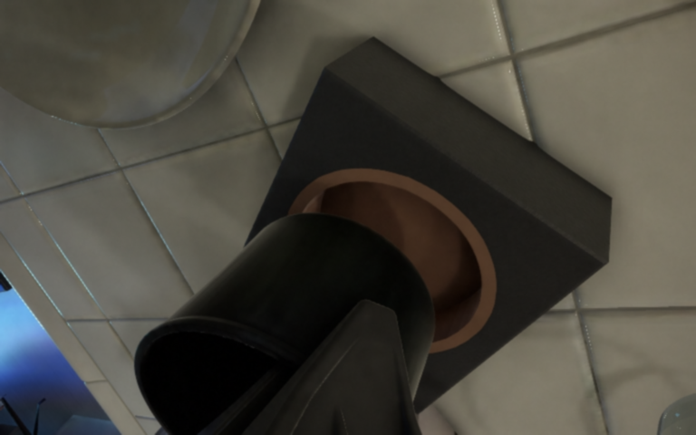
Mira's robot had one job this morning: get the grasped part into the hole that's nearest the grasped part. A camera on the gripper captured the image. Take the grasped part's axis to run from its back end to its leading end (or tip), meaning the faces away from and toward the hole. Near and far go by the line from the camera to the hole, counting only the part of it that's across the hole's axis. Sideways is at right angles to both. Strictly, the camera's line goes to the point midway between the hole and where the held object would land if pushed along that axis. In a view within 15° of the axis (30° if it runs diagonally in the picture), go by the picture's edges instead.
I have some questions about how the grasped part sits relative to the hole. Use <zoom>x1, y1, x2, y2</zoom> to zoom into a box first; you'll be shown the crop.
<zoom>190, 50, 550, 410</zoom>
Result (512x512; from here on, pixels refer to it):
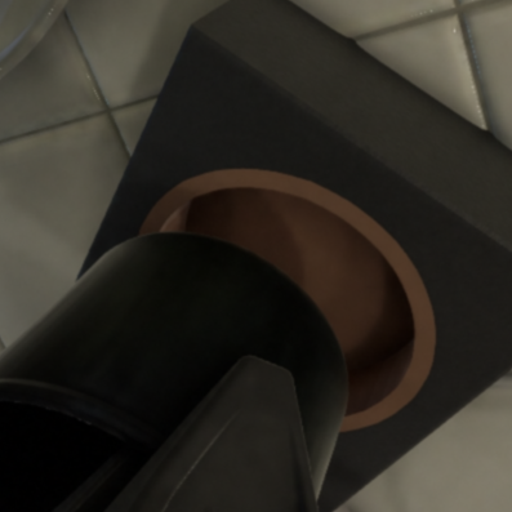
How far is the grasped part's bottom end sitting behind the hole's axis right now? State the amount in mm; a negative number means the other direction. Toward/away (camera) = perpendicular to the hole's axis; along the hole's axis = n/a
5.3
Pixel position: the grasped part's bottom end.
[215, 345]
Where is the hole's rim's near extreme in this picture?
[339, 215]
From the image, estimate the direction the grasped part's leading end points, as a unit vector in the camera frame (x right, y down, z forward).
[0.39, -0.51, 0.76]
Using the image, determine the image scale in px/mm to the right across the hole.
3.8
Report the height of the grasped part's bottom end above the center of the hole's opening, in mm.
15.9
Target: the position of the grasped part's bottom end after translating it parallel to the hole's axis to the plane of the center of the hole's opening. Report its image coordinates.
[240, 308]
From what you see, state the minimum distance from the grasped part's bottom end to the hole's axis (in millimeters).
9.4
